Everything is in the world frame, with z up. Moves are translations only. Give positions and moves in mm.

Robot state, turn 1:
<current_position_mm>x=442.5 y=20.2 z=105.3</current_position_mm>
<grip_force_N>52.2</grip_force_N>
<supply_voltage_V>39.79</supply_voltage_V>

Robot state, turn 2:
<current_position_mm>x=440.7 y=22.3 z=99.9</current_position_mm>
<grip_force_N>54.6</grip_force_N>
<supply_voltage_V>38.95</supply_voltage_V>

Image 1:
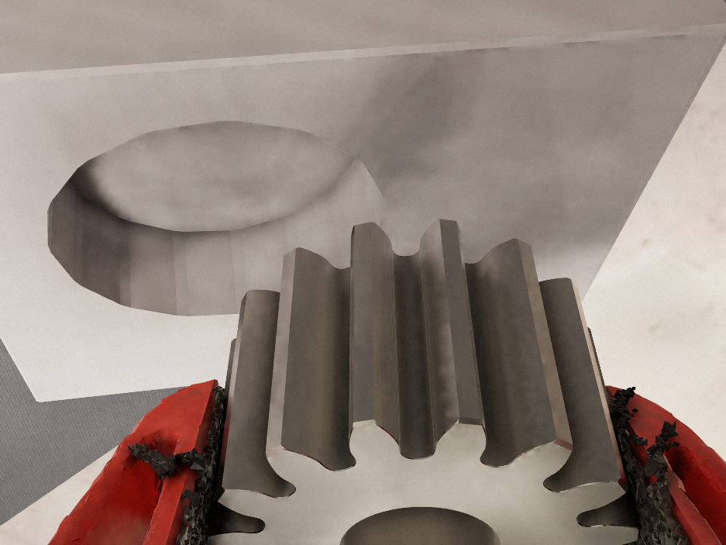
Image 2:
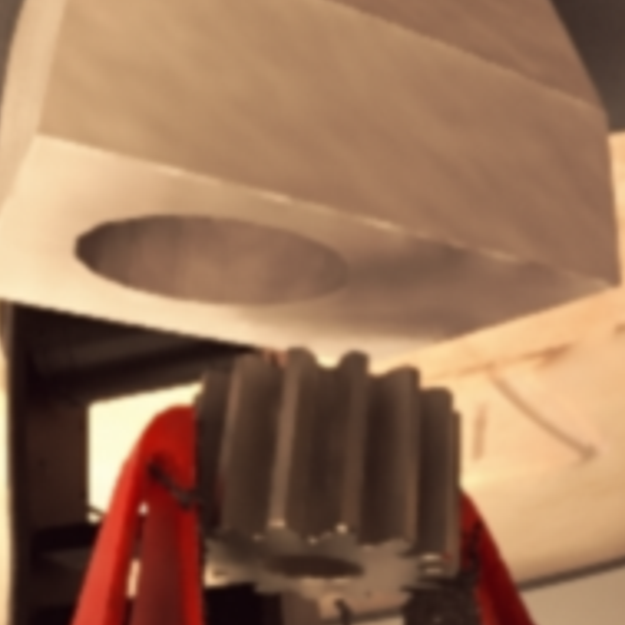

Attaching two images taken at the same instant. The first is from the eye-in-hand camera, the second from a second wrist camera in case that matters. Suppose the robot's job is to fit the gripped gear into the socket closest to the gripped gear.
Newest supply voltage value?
38.95 V
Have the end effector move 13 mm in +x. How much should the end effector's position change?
x=13.0 y=0.0 z=0.0
